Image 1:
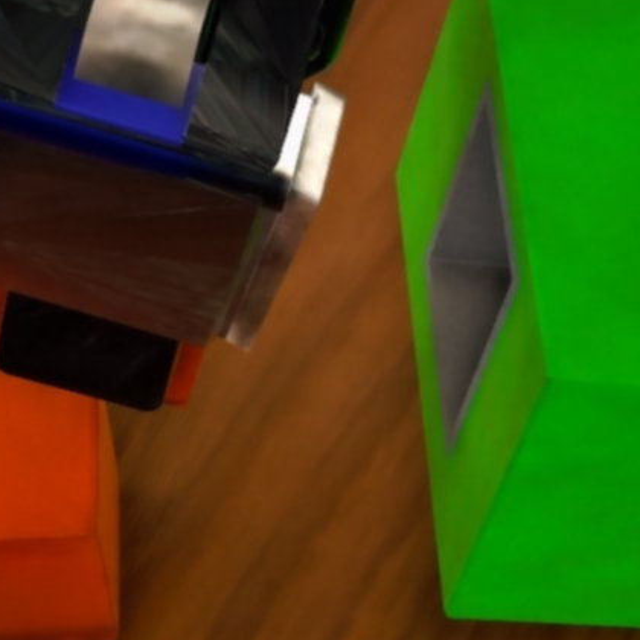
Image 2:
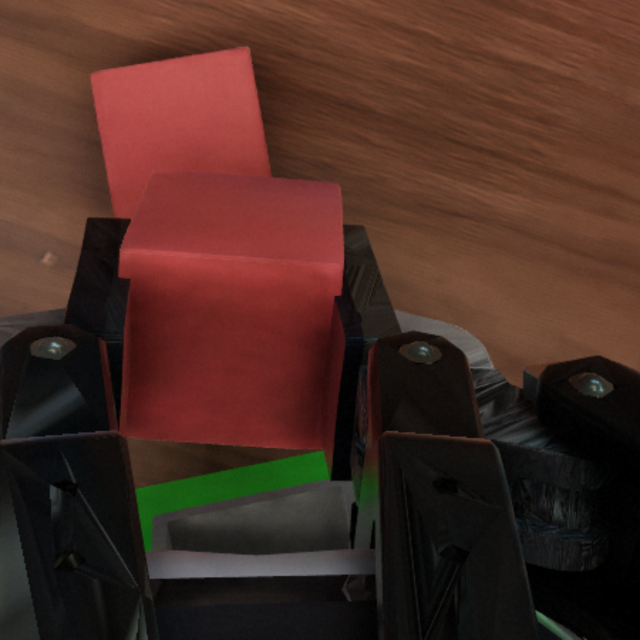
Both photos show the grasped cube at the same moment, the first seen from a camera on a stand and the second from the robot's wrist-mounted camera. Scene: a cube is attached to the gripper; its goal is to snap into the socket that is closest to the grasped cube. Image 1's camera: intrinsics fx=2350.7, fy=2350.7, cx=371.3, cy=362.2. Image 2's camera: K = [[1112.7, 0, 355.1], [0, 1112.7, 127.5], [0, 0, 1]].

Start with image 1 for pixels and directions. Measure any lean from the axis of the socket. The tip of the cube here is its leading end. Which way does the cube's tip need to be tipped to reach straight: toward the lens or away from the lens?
Away from the lens, by 7°.
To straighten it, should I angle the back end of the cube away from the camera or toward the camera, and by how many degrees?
Toward the camera, 7 degrees
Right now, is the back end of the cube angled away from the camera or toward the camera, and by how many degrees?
Away from the camera, 7 degrees
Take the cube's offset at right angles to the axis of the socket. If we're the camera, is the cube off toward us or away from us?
away from us
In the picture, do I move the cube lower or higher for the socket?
Move it higher in the picture.
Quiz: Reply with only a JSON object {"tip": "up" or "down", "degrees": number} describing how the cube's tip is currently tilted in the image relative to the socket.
{"tip": "down", "degrees": 11}
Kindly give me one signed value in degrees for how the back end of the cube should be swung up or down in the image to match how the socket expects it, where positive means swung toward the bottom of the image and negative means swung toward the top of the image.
+11°
